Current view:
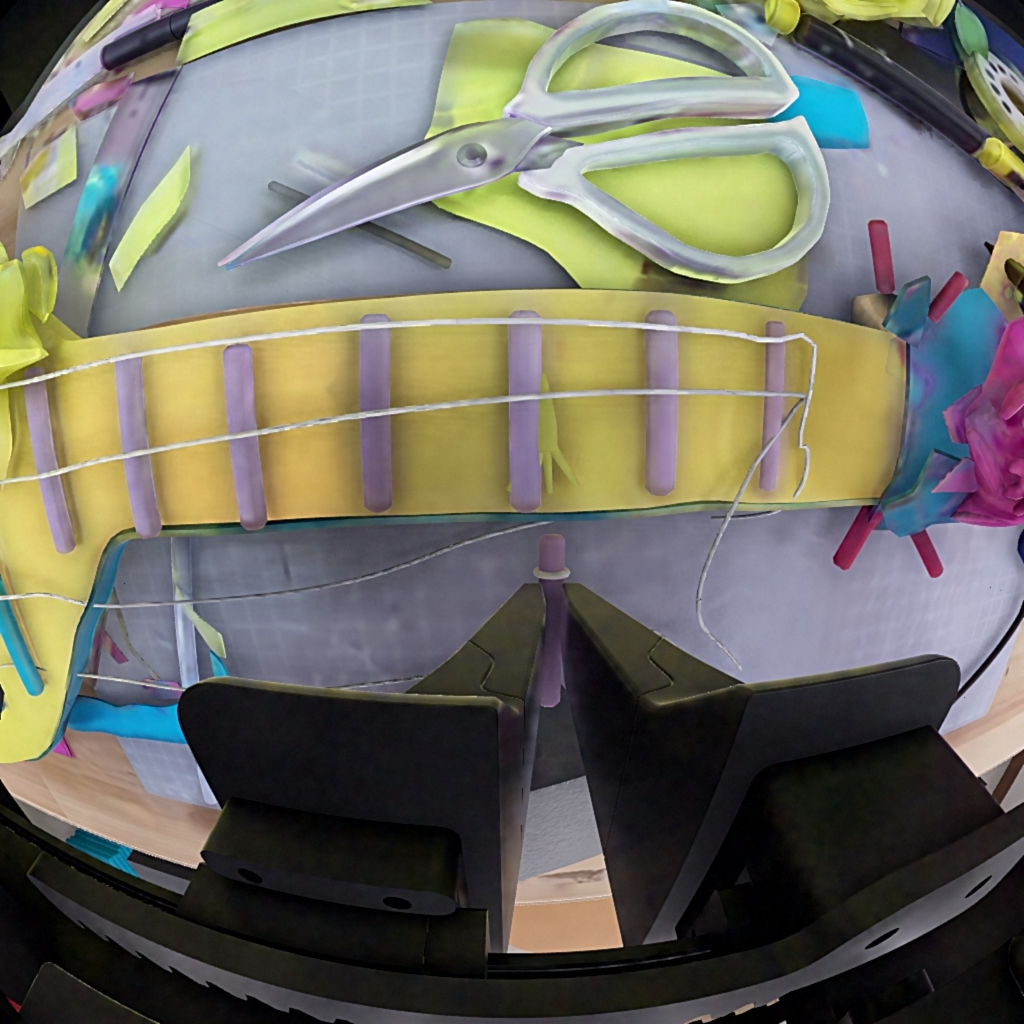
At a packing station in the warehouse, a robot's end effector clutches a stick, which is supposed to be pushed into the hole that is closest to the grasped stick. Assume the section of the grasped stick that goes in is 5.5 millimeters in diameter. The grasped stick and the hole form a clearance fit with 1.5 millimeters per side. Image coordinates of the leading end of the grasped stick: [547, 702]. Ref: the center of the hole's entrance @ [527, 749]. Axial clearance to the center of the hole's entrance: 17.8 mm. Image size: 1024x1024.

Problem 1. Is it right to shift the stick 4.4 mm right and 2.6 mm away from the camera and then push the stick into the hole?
Not yet. That move goes the wrong way. Tilt the stick's tail end 8° towards the camera, pivoting on its leading end. Shift the stick 4.4 mm left and 2.6 mm away from the camera. Then guide it straight in.

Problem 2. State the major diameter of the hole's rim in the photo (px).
33 px

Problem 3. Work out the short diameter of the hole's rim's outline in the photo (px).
21 px

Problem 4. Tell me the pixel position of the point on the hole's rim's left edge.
[511, 749]

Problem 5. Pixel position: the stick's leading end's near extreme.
[547, 708]

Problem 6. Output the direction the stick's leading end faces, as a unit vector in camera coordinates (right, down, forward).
[0.00, 0.99, 0.13]

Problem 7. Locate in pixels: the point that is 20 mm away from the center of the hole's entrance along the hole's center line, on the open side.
[529, 688]

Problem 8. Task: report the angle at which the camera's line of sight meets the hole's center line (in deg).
47°

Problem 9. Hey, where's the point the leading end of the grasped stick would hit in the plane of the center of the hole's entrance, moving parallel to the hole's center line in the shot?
[544, 757]
